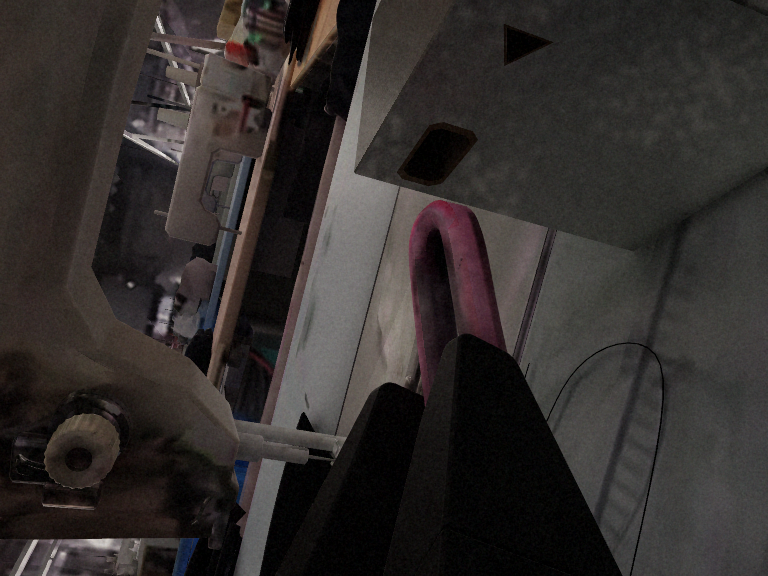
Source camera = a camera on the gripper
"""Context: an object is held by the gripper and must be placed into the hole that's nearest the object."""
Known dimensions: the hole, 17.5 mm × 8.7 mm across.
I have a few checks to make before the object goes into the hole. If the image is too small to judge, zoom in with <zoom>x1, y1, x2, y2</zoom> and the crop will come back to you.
<zoom>320, 30, 660, 370</zoom>
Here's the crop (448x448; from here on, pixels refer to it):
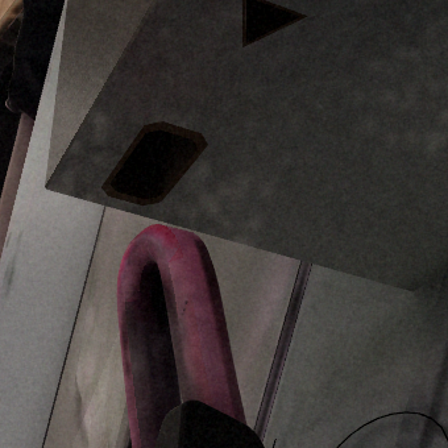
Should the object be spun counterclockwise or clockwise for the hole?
Counterclockwise
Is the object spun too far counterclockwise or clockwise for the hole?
Clockwise
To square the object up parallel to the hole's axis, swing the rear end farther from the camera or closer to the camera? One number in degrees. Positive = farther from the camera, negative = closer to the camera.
0
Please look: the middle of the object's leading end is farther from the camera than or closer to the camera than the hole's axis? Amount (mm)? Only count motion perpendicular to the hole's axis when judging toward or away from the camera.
5.8 mm closer
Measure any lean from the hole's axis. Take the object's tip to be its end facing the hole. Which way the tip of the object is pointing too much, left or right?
It points too much to the left.
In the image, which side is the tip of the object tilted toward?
Left
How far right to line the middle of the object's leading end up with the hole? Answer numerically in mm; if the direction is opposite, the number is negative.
-1.0
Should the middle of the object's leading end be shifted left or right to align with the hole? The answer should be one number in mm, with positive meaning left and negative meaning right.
1.0
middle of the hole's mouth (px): (152, 166)
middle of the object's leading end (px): (155, 234)
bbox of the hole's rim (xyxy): [110, 130, 197, 198]
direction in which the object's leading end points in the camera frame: [-0.11, -0.90, 0.43]
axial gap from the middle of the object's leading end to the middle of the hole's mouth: 16.0 mm
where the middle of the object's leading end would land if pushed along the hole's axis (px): (160, 144)
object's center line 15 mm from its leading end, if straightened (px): (150, 328)
